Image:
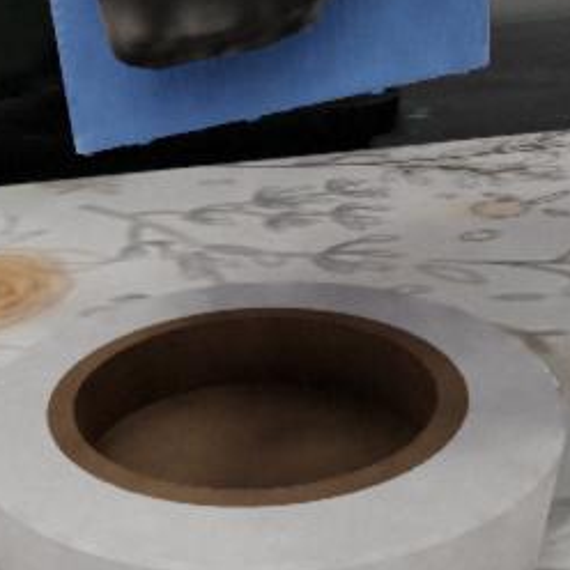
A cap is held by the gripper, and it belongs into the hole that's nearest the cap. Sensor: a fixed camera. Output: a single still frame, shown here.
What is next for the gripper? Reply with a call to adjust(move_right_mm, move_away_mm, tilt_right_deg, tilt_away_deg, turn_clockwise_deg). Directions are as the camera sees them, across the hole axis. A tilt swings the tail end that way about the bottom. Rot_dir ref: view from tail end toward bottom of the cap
adjust(-2.1, 2.2, 7, -13, 0)
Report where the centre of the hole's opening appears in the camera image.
(249, 391)
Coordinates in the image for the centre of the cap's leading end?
(272, 115)
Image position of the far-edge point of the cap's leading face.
(275, 113)
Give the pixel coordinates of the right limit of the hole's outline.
(436, 384)
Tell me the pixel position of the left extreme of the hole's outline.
(74, 397)
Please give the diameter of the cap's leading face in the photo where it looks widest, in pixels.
421
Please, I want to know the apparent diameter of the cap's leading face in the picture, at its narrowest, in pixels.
7
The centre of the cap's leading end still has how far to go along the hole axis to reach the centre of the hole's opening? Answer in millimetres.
26.0 mm
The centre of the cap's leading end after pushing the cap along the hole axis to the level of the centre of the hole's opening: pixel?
(270, 400)
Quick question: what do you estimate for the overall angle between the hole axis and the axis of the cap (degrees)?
14.4
